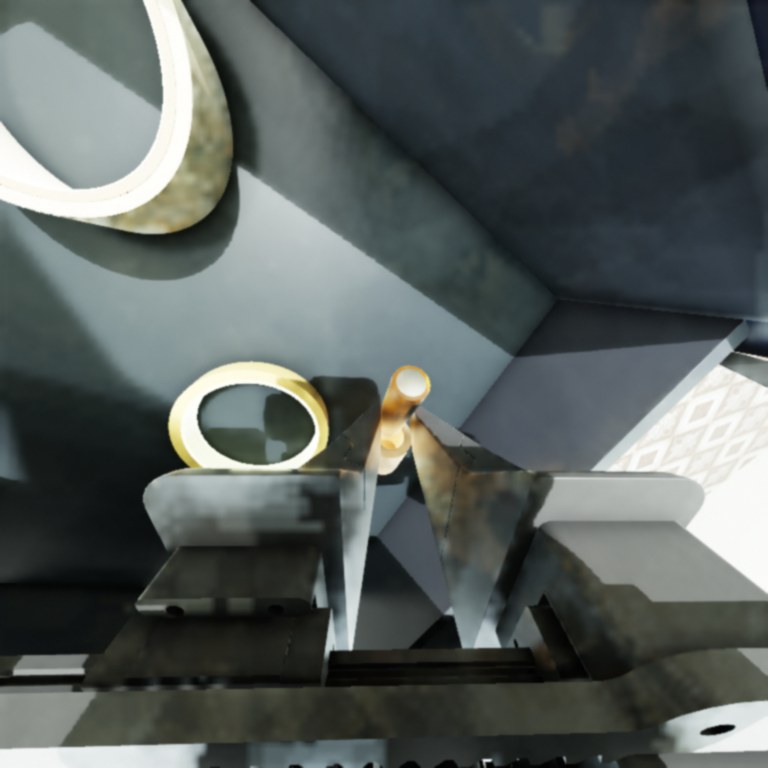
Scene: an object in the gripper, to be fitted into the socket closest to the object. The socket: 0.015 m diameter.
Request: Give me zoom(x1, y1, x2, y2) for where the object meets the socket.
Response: zoom(330, 360, 440, 470)
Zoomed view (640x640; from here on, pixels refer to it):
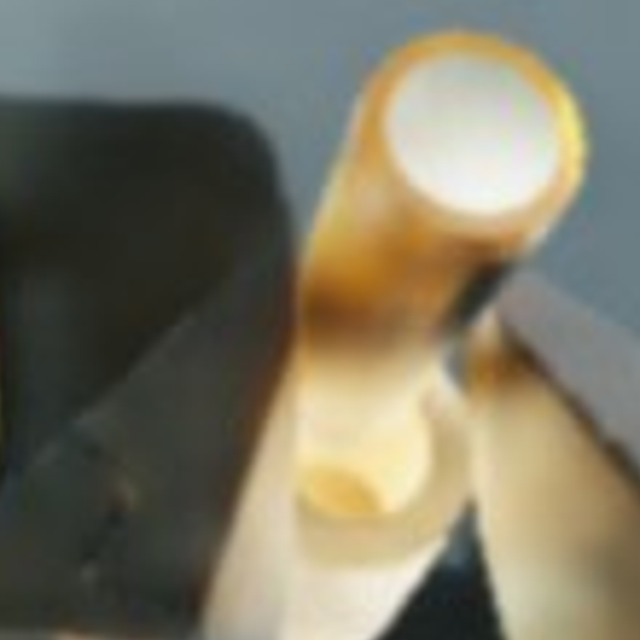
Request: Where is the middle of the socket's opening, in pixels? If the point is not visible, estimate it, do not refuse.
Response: (355, 443)
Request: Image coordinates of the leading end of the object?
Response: (340, 372)
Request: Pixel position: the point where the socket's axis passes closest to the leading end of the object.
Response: (369, 407)
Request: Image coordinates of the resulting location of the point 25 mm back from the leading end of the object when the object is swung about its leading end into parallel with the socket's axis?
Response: (378, 253)
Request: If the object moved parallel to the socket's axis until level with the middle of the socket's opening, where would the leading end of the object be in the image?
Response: (328, 410)
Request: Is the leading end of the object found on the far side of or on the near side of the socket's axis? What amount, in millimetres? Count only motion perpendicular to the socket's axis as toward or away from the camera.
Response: 2.2 mm to the far side
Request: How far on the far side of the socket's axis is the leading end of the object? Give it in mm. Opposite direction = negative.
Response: 2.2
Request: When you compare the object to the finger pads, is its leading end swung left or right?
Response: left
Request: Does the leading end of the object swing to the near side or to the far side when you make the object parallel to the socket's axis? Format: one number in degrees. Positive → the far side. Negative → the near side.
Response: -3.4
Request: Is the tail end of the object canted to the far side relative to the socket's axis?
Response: no
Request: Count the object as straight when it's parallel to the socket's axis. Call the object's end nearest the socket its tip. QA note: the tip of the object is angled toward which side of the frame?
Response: Left
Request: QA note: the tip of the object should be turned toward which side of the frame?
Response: Right
